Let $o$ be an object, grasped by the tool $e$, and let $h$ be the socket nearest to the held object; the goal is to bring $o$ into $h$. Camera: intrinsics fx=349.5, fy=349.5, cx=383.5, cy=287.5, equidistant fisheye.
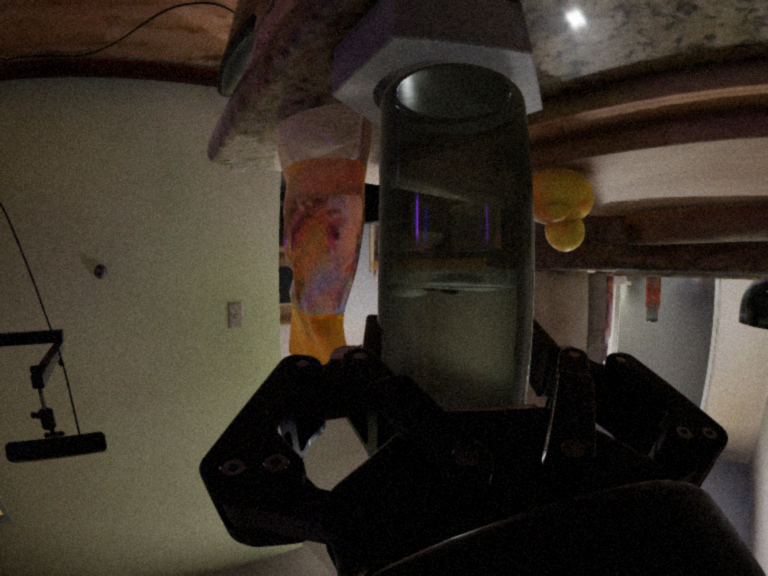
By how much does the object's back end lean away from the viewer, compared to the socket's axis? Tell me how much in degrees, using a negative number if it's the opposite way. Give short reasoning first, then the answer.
Leading end at (452, 94)
50 mm back along its center line: (456, 192)
If it were straight, that would be at (457, 192)
The difference has a component of 0.3 px toward the viewer
At about 0.49 px/mm, that's 0.3 / 0.49 = 0.6 mm
Its back end leans asin(0.6 / 50) = 1° that way, so its leading end points away from the viewer
Final answer: -1
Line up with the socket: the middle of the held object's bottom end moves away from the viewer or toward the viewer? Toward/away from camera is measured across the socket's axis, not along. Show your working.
Leading end at (452, 94), socket at (443, 97)
Gap along the axis ≈ 3.7 mm
Pushed straight in, it lands at (451, 88)
Its miss has a component of 9.1 px toward the viewer
Scale that way ≈ 0.93 px/mm
Offset = 9.1 / 0.93 = 9.8 mm
Final answer: Away
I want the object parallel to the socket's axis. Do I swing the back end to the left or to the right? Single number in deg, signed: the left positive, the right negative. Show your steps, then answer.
Leading end at (452, 94)
50 mm back along its center line: (456, 192)
If it were straight, that would be at (457, 192)
The difference has a component of 1.3 px to the left
At about 2.22 px/mm, that's 1.3 / 2.22 = 0.6 mm
Its back end leans asin(0.6 / 50) = 1° that way, so its leading end points to the right
Final answer: -1
